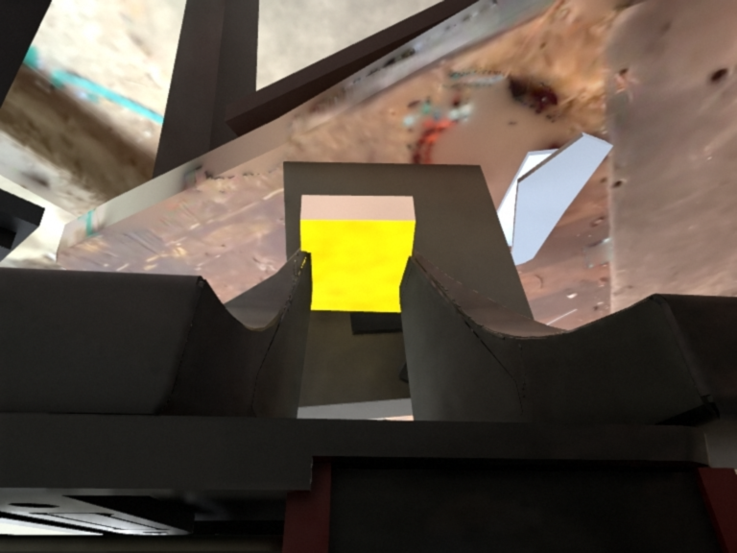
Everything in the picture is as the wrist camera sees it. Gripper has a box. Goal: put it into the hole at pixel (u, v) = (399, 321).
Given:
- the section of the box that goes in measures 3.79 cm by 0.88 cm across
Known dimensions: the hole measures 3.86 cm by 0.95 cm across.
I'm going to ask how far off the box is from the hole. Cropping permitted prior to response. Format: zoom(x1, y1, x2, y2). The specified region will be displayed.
zoom(170, 140, 520, 490)
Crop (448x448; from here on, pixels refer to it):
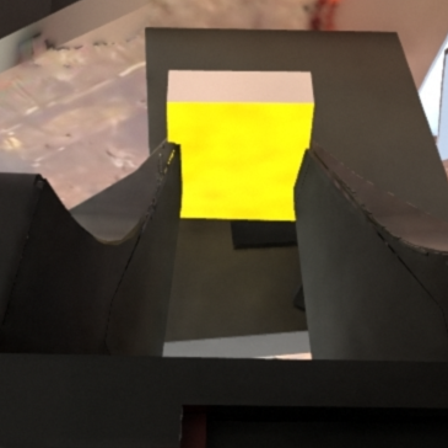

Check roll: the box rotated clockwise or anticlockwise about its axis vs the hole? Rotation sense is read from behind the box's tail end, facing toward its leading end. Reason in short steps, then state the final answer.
Across its leading end, its midline runs from (170, 203) to (299, 207)
Matched to the hole, that would run from (170, 208) to (298, 202)
So it's rolled about 5° clockwise
Answer: Clockwise

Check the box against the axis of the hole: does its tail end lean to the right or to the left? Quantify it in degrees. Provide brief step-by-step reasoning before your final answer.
Leading end at (235, 205)
50 mm back along its center line: (258, 93)
If it were straight, that would be at (262, 93)
The difference has a component of 3.5 px to the left
At about 4.55 px/mm, that's 3.5 / 4.55 = 0.8 mm
Its tail end leans asin(0.8 / 50) = 1° that way, so its leading end points to the right
Answer: Left, 1°

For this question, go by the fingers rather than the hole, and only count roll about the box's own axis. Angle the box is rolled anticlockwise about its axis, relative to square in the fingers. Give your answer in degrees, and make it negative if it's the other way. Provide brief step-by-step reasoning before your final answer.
Across its leading end, its midline runs from (170, 203) to (299, 207)
Square in the fingers, that would run from (170, 201) to (299, 209)
So it's rolled about 2° anticlockwise
Answer: 2

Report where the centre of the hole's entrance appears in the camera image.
(294, 232)

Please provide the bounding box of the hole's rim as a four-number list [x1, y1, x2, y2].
[230, 215, 357, 249]

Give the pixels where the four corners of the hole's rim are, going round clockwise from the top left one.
(230, 221), (351, 215), (357, 243), (233, 249)

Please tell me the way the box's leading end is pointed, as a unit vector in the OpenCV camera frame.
[-0.13, 0.53, 0.84]

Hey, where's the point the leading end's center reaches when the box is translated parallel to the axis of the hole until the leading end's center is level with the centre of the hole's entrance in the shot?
(232, 219)
